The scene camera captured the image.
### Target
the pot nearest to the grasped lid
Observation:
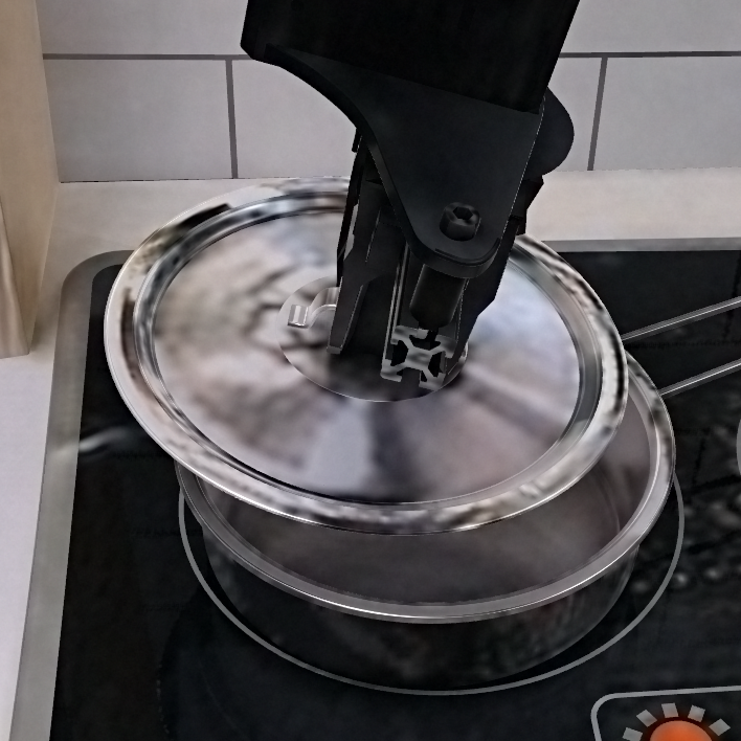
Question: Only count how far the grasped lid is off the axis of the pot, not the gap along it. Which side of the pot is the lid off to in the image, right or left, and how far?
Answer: Left, 11.2 mm
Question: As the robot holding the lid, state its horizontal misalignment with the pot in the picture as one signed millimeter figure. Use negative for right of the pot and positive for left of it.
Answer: +11.2 mm
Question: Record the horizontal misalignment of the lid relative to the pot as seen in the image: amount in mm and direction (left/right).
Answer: 11.2 mm left
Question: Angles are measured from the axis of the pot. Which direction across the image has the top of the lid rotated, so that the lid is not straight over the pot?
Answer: Right
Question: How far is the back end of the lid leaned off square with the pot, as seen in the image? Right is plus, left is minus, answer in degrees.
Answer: 7°
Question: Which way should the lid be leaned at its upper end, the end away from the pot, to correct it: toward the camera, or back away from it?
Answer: Back away from it
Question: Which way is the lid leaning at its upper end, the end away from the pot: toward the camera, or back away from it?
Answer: Toward the camera
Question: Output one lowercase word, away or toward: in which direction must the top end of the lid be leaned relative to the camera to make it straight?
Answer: away
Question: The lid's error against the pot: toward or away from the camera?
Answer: Away
